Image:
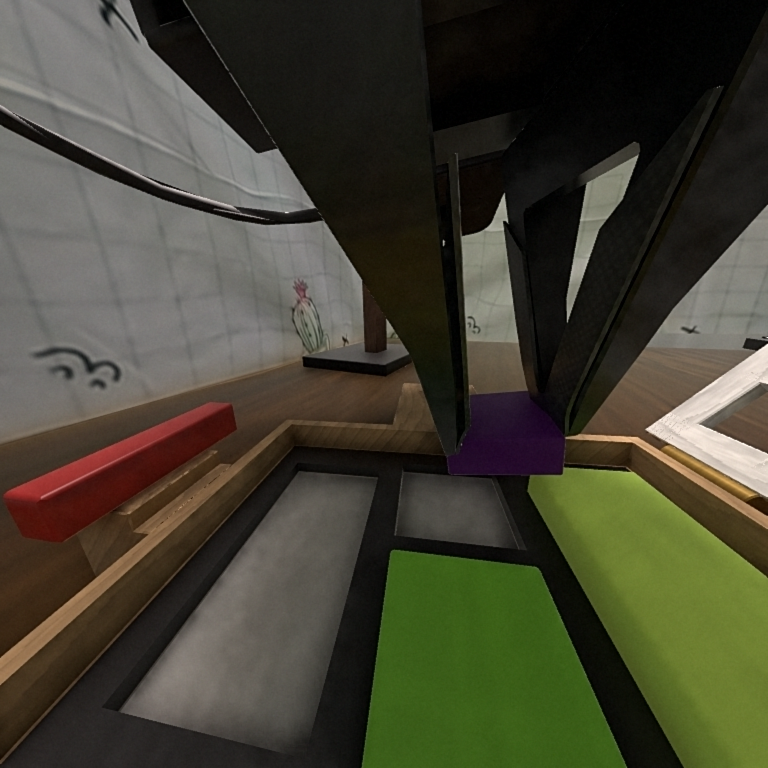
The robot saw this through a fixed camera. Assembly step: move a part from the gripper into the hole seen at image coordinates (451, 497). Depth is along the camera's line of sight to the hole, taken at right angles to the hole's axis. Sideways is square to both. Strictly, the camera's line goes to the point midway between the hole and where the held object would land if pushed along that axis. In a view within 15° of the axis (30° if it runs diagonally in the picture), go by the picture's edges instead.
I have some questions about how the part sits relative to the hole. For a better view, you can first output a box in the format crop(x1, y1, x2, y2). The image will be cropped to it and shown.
crop(290, 340, 620, 670)
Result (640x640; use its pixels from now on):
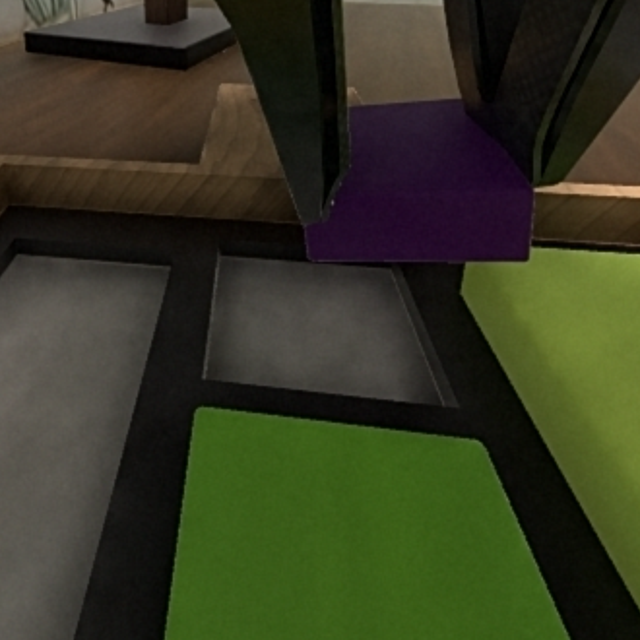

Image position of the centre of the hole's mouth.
(313, 304)

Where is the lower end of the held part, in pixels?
(396, 202)

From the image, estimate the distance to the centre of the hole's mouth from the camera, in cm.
8.2 cm

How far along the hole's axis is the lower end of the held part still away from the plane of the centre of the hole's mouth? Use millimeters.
11.7 mm

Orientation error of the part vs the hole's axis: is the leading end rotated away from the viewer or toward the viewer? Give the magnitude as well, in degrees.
away, 8 degrees

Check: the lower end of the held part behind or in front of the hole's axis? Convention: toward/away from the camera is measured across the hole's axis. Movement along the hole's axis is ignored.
behind

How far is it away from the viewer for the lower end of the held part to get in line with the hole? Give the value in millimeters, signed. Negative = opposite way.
-13.4

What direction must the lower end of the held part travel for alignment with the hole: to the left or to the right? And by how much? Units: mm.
left, 10.3 mm

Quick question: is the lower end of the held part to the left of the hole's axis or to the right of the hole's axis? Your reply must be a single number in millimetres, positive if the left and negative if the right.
-10.3

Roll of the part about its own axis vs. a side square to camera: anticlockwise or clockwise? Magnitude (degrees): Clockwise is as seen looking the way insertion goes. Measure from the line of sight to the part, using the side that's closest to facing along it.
anticlockwise, 8 degrees

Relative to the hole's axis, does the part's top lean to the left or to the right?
left

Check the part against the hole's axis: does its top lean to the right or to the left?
left

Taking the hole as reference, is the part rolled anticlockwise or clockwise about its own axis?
clockwise

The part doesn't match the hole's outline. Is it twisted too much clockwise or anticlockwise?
clockwise
